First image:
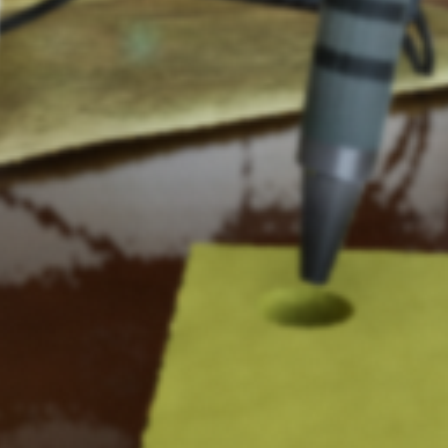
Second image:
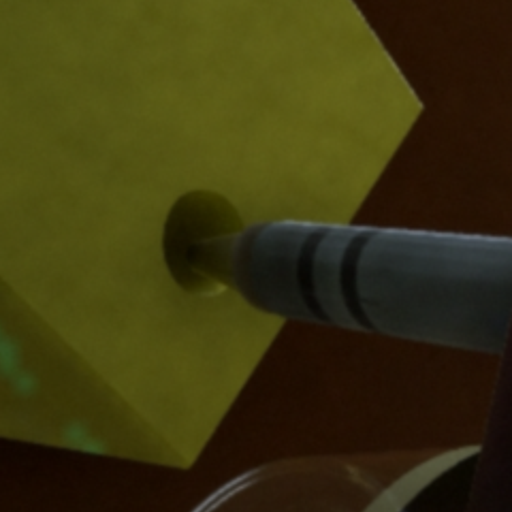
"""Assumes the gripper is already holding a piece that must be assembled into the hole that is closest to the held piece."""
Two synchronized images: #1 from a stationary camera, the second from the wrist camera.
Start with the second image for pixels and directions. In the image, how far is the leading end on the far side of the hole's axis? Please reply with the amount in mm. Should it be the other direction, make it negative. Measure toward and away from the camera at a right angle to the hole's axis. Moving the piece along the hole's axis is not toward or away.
-2.1

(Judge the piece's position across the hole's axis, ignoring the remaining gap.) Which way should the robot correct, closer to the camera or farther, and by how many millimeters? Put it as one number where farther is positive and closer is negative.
+2.1 mm

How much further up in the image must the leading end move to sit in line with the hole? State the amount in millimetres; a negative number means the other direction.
1.3

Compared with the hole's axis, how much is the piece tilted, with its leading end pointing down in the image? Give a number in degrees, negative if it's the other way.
-1

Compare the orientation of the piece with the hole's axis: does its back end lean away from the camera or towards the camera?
Towards

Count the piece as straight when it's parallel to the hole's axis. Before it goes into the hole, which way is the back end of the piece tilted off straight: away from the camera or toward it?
The back end is tilted 11° toward the camera.
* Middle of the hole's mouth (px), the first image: (303, 307)
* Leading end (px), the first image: (312, 284)
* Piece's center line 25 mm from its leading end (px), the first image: (359, 36)
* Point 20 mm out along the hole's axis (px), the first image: (313, 109)
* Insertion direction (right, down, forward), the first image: [-0.01, 0.91, 0.42]
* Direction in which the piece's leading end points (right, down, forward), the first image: [-0.16, 0.94, 0.29]
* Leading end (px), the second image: (197, 256)
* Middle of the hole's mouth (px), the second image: (205, 241)
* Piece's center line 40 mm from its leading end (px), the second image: (495, 288)
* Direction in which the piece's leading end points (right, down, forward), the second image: [-0.71, -0.01, 0.70]
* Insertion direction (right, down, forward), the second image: [-0.84, 0.00, 0.54]
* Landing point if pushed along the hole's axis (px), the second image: (186, 255)
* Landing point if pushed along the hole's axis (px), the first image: (311, 297)

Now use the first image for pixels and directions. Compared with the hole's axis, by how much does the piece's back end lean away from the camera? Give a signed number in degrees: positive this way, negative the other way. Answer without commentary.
9

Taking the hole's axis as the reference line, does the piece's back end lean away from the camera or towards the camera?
Away
